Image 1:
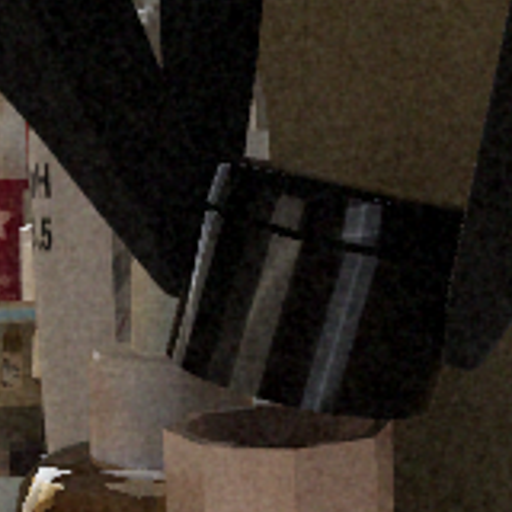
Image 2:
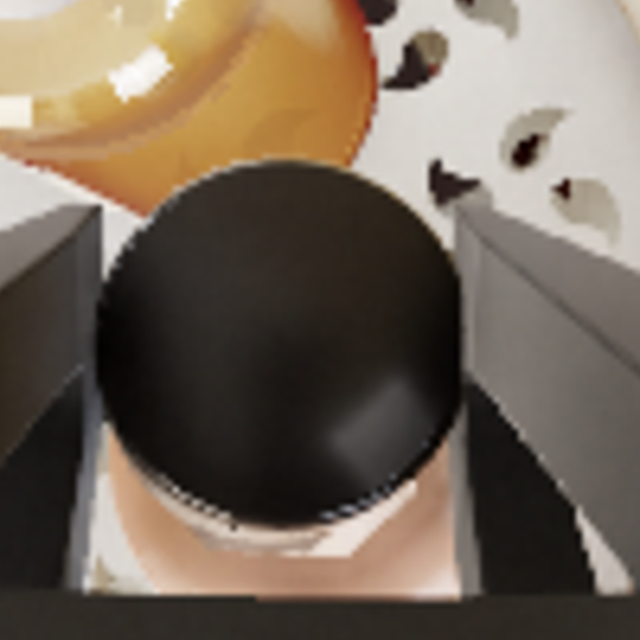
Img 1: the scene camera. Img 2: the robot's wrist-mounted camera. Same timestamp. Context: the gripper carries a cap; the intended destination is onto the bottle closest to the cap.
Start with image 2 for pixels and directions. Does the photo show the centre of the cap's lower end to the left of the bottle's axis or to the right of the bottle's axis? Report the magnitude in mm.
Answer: 1 mm right
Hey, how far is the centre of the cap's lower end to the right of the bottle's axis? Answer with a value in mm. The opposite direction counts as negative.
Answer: 1
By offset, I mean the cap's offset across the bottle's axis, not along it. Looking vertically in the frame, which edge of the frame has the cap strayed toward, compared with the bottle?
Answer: The top edge
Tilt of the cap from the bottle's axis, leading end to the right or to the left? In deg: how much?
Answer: 13 degrees left
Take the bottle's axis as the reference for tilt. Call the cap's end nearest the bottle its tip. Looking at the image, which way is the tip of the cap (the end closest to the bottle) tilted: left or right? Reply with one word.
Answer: left
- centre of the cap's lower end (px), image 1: (300, 376)
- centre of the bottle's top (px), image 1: (278, 423)
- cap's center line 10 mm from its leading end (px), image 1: (321, 276)
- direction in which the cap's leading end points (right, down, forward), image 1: [-0.22, 0.98, -0.01]
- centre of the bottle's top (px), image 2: (263, 428)
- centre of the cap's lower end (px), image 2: (270, 376)
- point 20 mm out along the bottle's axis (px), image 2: (199, 406)
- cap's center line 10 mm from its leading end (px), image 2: (269, 361)
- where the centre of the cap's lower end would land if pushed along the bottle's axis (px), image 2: (280, 381)
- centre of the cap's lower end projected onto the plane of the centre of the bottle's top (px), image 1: (300, 415)
